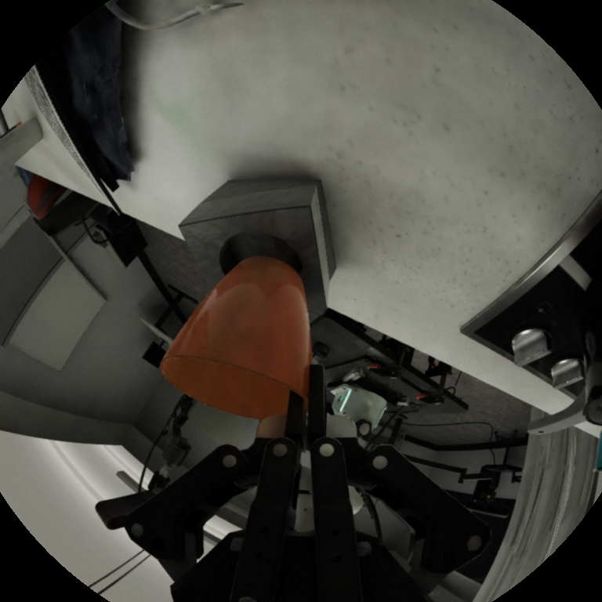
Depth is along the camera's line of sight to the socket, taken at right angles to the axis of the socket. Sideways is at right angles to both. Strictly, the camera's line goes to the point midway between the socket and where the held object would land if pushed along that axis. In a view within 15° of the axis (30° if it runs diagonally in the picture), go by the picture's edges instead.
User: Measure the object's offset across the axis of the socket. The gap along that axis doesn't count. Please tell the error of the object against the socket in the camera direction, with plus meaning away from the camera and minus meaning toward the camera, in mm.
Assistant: +5 mm
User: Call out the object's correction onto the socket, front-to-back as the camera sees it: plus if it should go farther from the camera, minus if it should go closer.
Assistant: -5 mm
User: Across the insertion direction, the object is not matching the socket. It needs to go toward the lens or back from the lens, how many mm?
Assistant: Toward the lens, 5 mm.
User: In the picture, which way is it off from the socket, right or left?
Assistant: right
